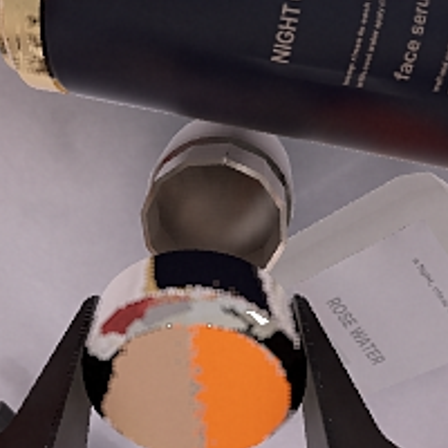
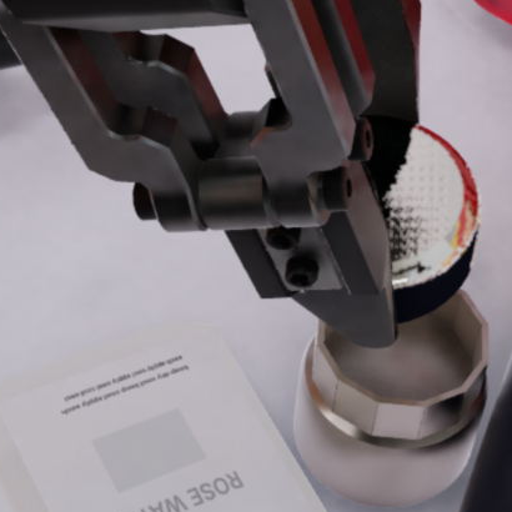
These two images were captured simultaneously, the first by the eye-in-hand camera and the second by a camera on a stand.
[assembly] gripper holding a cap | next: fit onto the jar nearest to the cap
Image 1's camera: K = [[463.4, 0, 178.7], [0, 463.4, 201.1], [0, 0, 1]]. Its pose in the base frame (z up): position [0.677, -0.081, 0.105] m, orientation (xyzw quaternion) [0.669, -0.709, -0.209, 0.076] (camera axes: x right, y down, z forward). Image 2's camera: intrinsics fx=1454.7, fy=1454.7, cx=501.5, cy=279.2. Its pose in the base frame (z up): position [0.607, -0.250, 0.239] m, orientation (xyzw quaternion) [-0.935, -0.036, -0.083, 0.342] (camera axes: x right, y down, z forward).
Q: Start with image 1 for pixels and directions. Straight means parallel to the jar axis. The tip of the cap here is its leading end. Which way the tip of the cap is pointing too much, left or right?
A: It points too much to the left.
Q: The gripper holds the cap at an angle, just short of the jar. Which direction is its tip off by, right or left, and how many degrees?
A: Left, 8 degrees
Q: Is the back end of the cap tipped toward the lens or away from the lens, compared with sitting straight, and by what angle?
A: Away from the lens, 3°
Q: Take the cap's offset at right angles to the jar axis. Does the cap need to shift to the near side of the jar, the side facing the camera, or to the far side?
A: near
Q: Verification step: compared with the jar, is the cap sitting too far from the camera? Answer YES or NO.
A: YES
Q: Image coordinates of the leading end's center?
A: (194, 333)
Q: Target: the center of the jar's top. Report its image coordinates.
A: (212, 228)
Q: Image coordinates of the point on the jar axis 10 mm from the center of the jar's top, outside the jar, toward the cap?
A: (207, 248)
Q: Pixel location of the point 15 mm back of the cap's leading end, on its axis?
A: (192, 397)
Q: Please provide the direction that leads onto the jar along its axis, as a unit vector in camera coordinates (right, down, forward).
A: [0.17, -0.40, 0.90]
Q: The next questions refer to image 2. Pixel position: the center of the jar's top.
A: (404, 334)
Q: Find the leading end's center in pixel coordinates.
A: (371, 236)
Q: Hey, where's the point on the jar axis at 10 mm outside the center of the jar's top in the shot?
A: (410, 303)
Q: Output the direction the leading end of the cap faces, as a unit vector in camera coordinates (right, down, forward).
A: [-0.10, 0.55, 0.83]
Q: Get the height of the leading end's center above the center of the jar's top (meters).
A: 0.0269 m
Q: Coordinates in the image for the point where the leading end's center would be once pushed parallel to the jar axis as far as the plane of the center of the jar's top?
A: (356, 323)
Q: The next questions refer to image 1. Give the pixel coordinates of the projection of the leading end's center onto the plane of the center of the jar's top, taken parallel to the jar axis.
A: (209, 263)
